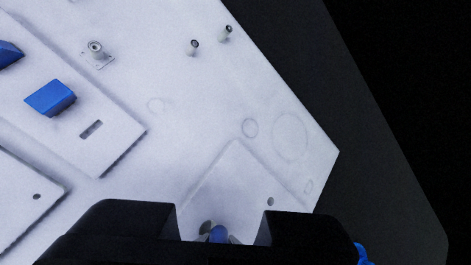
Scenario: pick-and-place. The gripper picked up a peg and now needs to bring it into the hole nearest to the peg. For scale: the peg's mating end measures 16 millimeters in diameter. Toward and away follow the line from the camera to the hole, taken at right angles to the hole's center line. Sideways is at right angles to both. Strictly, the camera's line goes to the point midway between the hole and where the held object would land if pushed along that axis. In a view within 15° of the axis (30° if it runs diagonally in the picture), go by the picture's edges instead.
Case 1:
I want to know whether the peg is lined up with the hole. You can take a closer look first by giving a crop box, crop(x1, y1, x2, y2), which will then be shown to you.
crop(160, 165, 260, 265)
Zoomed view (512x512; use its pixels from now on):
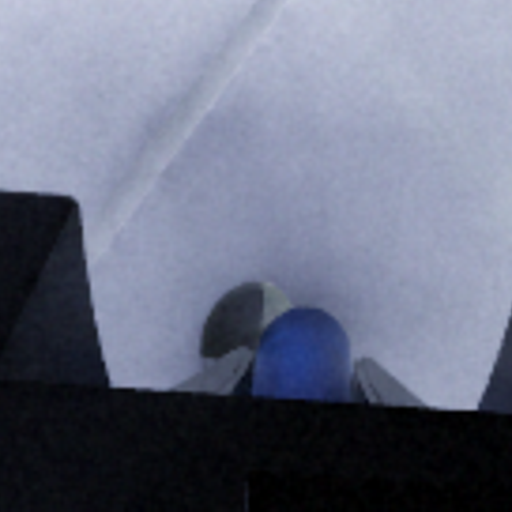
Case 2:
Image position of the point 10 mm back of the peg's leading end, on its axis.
[302, 378]
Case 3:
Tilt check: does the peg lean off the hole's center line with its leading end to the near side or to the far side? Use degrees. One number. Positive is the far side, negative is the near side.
22
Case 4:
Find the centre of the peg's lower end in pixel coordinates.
[304, 356]
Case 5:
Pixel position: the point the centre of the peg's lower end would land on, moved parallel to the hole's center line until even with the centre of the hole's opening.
[287, 342]
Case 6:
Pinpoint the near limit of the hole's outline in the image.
[215, 305]
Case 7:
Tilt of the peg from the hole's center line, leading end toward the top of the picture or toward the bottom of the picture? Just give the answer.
up
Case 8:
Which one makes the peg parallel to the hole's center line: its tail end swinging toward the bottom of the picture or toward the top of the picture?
up
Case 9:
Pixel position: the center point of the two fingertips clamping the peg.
[297, 378]
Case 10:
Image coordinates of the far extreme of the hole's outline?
[282, 363]
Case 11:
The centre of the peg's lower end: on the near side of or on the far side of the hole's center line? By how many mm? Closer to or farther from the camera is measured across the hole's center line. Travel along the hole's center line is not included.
far side, 6.9 mm
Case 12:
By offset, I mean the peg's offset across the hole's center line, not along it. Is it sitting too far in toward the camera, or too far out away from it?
Too far out away from it
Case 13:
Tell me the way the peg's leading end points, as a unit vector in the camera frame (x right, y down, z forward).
[-0.05, 0.16, 0.99]
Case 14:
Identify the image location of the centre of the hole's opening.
[249, 334]
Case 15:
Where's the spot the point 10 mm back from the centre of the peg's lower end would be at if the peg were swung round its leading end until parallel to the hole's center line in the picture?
[330, 378]
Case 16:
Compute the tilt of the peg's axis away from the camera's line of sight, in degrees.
18°
